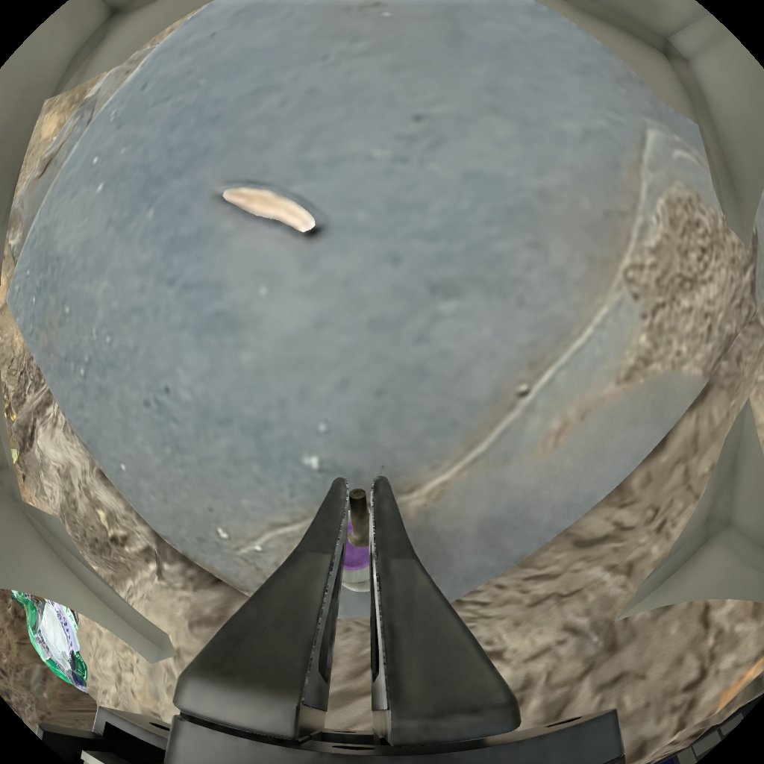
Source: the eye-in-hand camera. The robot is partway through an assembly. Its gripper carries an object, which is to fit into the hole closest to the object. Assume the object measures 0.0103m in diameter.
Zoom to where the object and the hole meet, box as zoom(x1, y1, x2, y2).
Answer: zoom(280, 440, 420, 580)
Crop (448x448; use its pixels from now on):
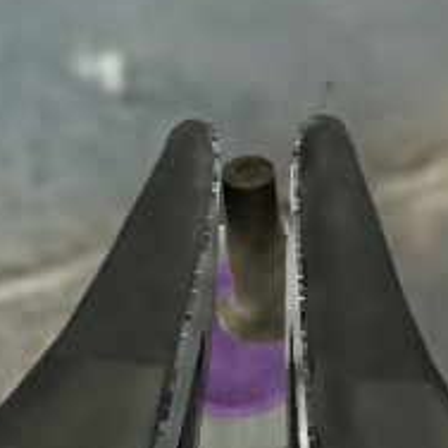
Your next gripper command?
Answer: Swing the object's rear end 29° down in the image, pivoting on its leading end. Move the object 4 mm left. Then guide it straight in.
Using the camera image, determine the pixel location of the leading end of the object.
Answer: (264, 320)
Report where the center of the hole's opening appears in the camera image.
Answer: (233, 339)
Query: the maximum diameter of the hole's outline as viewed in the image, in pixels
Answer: 142
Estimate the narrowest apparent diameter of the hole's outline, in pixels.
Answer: 133
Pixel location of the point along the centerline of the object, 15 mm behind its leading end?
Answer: (253, 221)
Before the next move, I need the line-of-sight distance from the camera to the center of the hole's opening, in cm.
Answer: 12.6 cm
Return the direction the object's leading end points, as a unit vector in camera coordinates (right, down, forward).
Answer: [0.04, 0.94, 0.35]
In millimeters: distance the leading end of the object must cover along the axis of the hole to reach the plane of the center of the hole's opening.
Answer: Can't tell exactly from nearly end-on: roughly 0 to 5 mm. A side view would help.
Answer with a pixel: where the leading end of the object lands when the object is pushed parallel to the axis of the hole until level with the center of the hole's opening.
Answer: (266, 325)
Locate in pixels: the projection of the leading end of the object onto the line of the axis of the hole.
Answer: (230, 334)
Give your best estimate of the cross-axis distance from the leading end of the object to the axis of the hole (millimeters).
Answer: 4
